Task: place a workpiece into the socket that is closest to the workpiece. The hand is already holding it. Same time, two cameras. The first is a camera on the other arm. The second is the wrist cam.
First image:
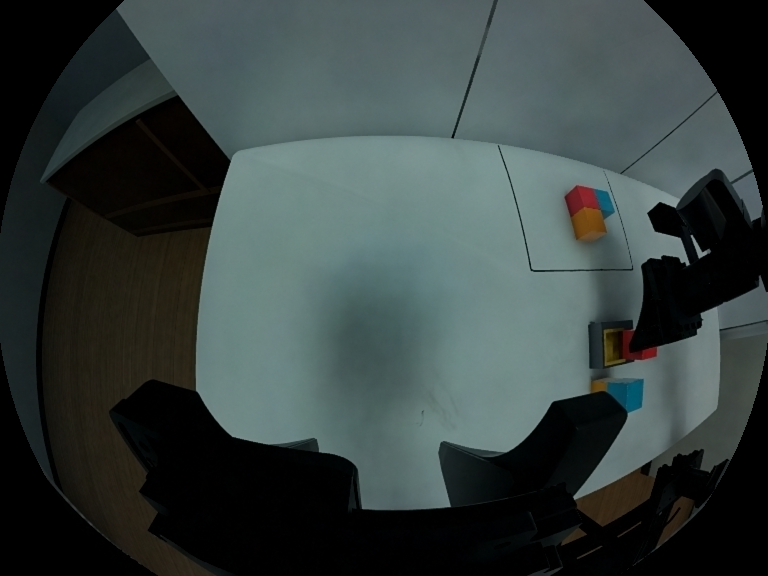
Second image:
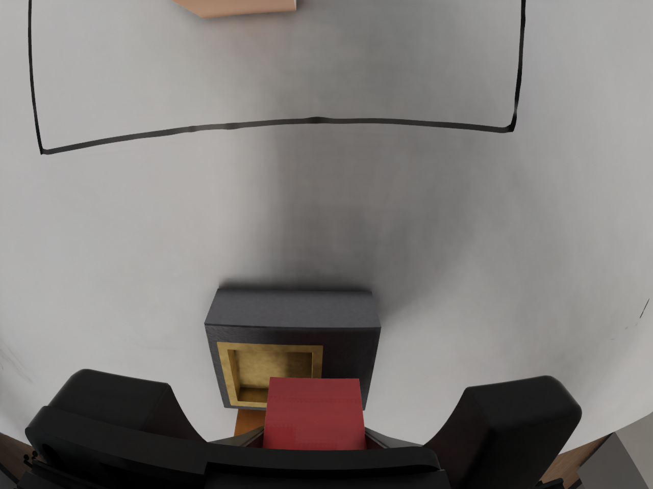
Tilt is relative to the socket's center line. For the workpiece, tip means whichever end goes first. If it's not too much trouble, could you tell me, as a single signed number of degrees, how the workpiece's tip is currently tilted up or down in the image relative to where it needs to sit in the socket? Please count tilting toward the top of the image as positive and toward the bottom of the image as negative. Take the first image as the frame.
+4°

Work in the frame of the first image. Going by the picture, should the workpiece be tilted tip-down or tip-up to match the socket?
tip-down

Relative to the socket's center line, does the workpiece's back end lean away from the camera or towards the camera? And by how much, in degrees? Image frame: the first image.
1° towards

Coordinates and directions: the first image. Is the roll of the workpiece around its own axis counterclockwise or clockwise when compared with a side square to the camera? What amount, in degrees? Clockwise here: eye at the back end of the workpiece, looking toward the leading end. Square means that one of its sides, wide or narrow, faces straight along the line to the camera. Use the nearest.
6° counterclockwise

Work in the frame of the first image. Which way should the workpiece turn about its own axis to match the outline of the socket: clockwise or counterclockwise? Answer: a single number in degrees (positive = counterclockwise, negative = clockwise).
0

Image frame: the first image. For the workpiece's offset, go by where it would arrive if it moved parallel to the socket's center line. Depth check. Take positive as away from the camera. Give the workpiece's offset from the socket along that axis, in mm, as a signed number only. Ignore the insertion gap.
+21.3

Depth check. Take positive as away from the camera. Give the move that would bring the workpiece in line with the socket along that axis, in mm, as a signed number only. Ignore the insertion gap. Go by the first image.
-21.3
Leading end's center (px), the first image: (630, 343)
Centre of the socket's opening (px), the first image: (615, 346)
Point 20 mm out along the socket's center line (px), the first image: (624, 345)
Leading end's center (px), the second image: (313, 401)
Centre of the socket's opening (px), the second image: (271, 379)
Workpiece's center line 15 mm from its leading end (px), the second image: (313, 428)
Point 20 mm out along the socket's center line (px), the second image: (269, 409)
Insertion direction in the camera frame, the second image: [-0.04, -0.44, 0.90]
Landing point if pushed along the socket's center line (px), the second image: (313, 379)
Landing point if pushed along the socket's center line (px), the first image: (623, 344)
